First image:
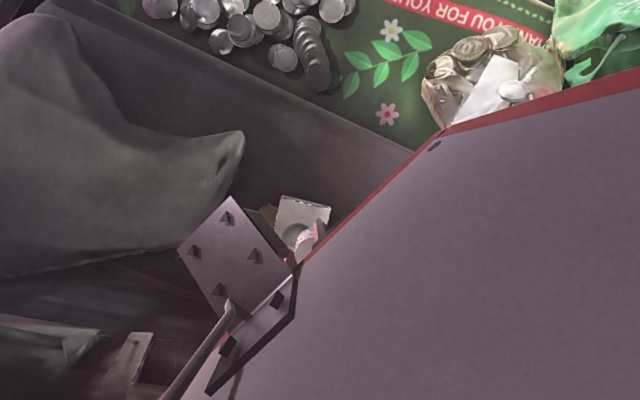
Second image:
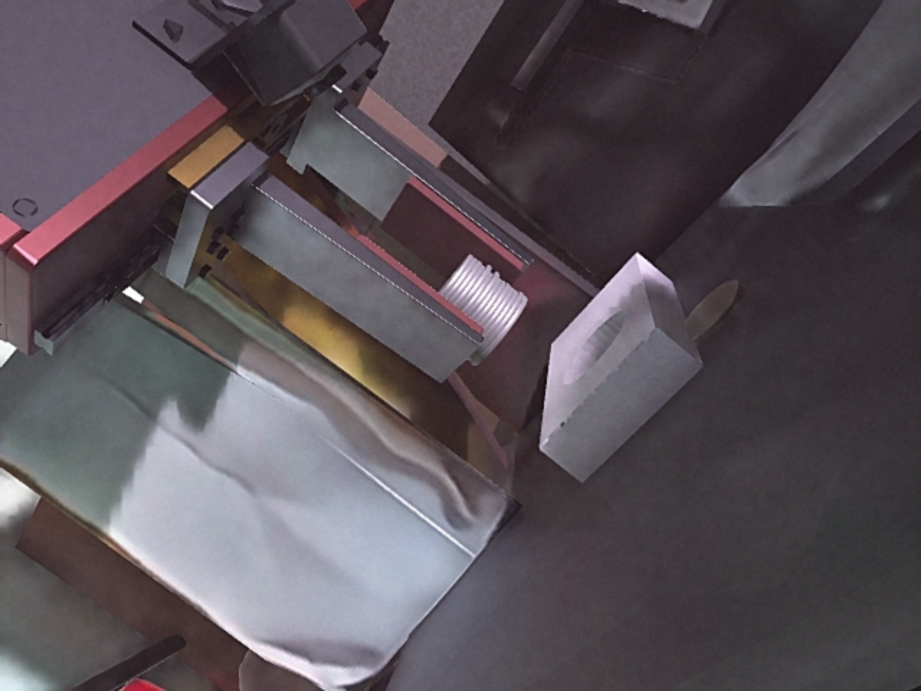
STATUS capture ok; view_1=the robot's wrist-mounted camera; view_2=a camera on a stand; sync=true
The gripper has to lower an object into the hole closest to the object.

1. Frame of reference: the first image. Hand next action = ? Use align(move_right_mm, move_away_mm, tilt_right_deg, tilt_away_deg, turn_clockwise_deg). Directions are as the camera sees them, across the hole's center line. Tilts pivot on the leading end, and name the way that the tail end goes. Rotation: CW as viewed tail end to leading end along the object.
align(-13.2, 5.0, -1, 0, 0)
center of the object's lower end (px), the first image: (312, 244)
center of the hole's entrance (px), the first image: (297, 238)
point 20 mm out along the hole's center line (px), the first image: (295, 245)
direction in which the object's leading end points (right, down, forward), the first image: [-0.04, -0.14, 0.99]
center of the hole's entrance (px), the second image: (594, 347)
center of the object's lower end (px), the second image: (500, 331)
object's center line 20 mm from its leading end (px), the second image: (446, 289)
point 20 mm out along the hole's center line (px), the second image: (542, 304)
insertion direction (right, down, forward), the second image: [0.77, 0.62, 0.10]
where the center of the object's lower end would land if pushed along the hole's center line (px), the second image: (565, 384)
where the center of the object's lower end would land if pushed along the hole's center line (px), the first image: (312, 234)
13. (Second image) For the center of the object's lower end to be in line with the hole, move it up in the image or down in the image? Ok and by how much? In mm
up, 13.9 mm
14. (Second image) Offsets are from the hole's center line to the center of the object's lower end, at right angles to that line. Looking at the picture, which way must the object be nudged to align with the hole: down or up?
Up
